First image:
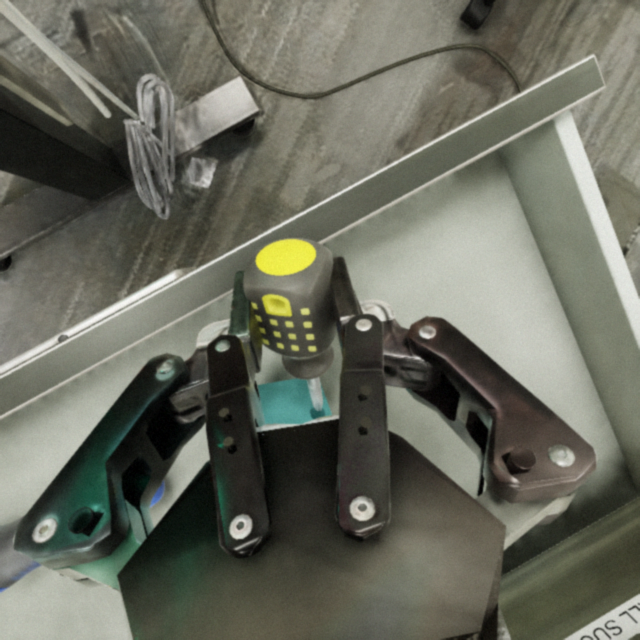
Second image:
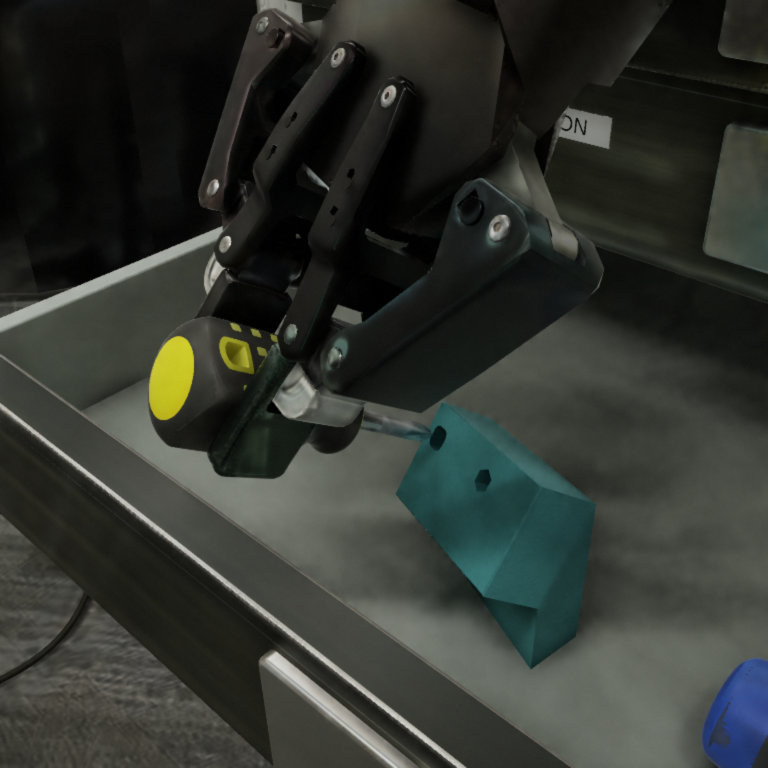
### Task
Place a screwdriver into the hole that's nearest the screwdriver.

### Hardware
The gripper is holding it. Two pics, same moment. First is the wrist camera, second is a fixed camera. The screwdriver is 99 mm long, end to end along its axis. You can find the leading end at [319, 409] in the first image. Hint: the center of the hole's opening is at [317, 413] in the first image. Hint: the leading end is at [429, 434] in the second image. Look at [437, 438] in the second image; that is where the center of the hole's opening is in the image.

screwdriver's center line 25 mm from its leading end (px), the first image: [312, 380]
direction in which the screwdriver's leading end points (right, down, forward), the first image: [0.13, 0.71, 0.69]
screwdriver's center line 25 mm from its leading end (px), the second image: [374, 422]
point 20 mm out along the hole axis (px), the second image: [389, 421]
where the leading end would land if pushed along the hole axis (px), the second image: [437, 436]
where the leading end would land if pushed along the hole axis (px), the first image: [319, 413]

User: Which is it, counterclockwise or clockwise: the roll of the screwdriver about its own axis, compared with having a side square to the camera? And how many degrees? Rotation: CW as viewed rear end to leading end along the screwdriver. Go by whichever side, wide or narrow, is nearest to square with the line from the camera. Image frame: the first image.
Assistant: Unclear from this view: somewhere between 23.0 degrees clockwise and 5.0 degrees counterclockwise. A closer look or another angle would help.

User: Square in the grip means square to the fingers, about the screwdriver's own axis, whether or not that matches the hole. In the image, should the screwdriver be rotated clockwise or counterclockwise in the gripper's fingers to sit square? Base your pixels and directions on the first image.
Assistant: counterclockwise

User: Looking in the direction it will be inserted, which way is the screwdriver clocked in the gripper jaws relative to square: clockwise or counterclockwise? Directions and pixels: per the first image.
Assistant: Clockwise

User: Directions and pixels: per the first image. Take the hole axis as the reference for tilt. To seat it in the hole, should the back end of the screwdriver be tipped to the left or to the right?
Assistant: right

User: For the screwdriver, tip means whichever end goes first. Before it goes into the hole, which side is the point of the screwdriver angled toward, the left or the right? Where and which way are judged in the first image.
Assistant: It's angled toward the right.

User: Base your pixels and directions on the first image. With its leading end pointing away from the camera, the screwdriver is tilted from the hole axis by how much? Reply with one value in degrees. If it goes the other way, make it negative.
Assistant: 3.5
